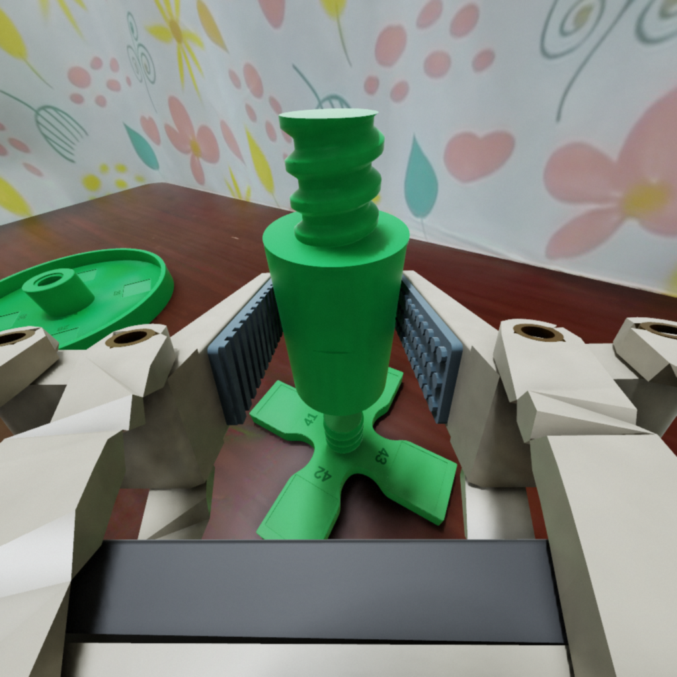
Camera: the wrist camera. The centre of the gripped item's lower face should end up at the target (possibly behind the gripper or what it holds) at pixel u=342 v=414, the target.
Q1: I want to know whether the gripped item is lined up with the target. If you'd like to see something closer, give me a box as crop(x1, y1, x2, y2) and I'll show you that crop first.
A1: crop(160, 200, 460, 500)
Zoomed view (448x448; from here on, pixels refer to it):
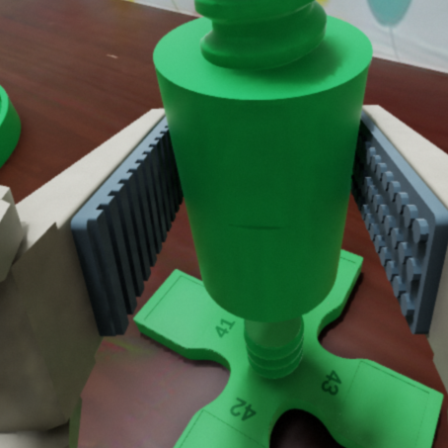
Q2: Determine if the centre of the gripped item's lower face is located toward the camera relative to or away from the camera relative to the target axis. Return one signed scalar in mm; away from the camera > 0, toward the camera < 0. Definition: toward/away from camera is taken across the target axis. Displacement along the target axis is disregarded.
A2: -1.9
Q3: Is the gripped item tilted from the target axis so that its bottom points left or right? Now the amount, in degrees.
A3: Left, 1°
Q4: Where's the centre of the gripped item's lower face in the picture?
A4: [268, 261]
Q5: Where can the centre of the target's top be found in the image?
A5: [272, 320]
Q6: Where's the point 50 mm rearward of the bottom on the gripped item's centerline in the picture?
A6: [264, 120]
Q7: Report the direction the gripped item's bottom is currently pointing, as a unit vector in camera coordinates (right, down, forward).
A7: [0.02, 0.72, 0.69]
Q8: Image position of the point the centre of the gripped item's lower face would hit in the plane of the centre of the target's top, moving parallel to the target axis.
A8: [272, 325]
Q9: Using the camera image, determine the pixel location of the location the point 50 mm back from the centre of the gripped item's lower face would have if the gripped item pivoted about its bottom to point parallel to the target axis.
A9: [260, 122]
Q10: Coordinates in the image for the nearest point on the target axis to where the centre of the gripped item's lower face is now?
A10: [268, 256]
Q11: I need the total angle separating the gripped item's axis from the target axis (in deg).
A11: 1°
